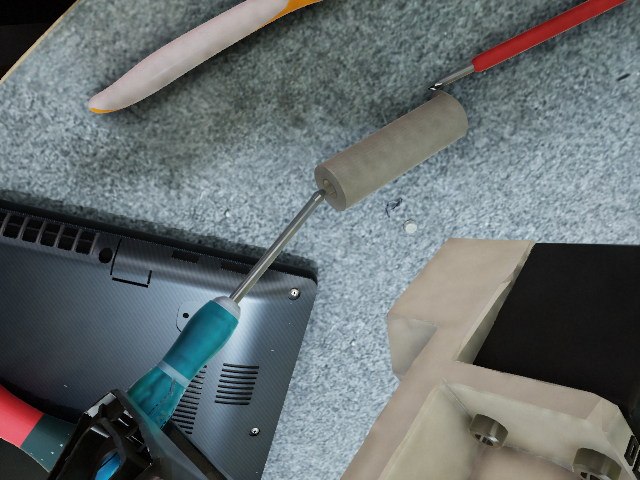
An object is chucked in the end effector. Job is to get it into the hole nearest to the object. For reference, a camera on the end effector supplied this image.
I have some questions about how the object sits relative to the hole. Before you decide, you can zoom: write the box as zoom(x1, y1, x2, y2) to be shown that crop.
zoom(220, 140, 350, 270)
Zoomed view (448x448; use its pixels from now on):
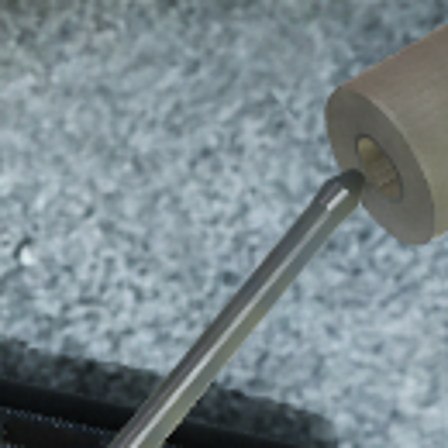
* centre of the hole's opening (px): [378, 168]
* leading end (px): [357, 174]
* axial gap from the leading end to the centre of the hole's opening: 2 mm
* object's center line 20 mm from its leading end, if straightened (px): [199, 269]
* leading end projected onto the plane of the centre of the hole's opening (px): [376, 162]
